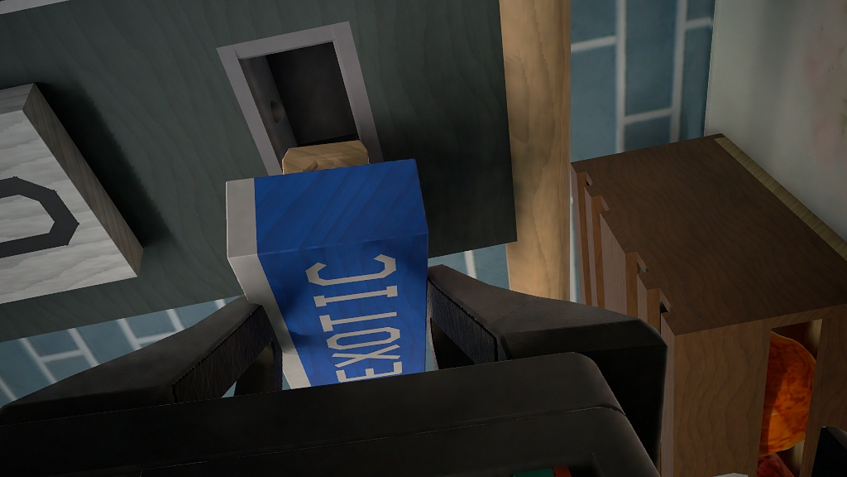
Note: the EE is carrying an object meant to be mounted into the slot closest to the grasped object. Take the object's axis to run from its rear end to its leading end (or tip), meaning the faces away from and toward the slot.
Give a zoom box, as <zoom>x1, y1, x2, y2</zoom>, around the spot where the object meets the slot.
<zoom>110, 20, 520, 430</zoom>
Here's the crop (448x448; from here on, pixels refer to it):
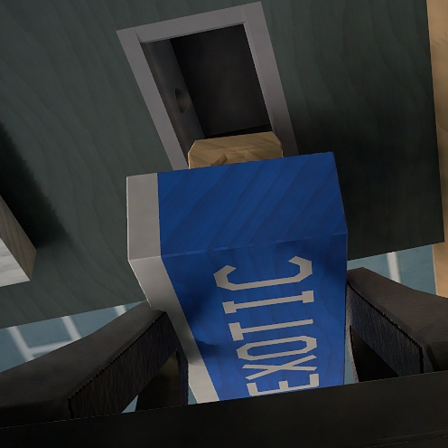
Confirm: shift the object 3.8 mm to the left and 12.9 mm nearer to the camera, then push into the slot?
Not yet. Tilt the object's rear end 2° to the left and 13° nearer to the camera, pivoting on its leading end. Twist it 7° anticlockwise, as seen from its rear end. Then make that move, and slide it straight in.
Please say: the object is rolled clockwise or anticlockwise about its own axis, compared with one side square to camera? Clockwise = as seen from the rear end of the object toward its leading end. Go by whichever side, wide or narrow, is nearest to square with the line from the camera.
anticlockwise
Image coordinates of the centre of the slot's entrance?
(222, 119)
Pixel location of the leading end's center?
(243, 187)
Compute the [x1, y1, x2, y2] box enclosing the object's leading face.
[191, 128, 285, 236]
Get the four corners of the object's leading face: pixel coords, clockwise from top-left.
(191, 138), (274, 128), (285, 227), (217, 236)
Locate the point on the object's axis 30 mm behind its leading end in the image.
(256, 312)
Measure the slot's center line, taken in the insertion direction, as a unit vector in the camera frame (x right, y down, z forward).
[-0.13, -0.72, 0.68]
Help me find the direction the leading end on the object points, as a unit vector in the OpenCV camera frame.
[-0.15, -0.86, 0.49]
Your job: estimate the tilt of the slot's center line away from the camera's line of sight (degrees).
37°
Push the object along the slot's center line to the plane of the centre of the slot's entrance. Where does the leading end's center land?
(242, 165)
